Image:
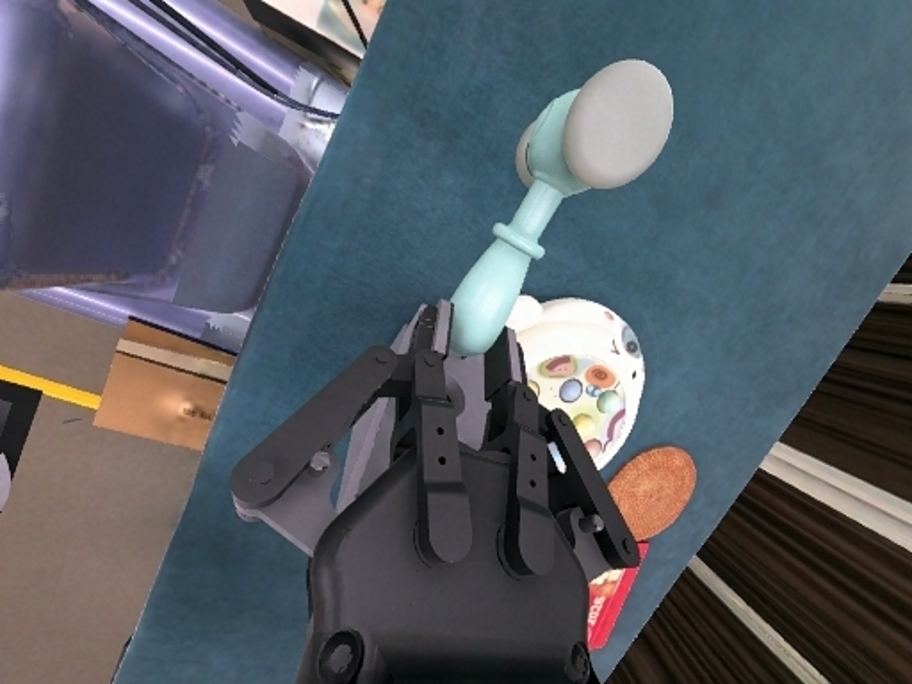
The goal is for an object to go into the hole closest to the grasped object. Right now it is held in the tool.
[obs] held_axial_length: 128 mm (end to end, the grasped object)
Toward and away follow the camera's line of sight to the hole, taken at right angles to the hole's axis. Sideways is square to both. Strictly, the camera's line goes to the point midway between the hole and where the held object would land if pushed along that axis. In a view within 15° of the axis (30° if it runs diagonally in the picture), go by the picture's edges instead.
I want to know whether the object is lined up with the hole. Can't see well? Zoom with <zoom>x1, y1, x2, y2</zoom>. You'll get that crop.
<zoom>340, 150, 670, 480</zoom>
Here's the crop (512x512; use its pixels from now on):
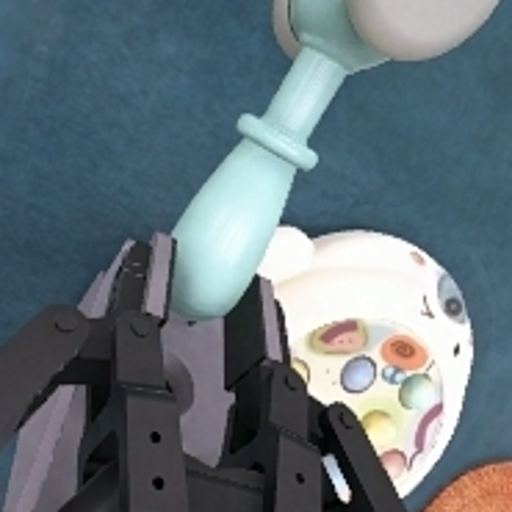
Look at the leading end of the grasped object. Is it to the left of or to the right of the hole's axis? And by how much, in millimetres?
Left, 10.5 mm
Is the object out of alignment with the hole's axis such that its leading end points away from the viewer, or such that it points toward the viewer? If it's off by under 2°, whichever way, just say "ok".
Toward
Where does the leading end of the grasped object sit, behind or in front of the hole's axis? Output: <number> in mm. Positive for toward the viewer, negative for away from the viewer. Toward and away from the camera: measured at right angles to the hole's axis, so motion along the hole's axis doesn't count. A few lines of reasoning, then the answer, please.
Leading end at [178, 314], hole at [157, 379]
Gap along the axis ≈ 34.0 mm
Pushed straight in, it lands at [138, 362]
Its miss has a component of 0.2 px away from the viewer
Scale that way ≈ 1.88 px/mm
Offset = 0.2 / 1.88 = 0.1 mm
Answer: -0.1
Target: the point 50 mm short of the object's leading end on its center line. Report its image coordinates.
[251, 189]
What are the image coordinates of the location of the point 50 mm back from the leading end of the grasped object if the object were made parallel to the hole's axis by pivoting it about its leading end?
[262, 214]
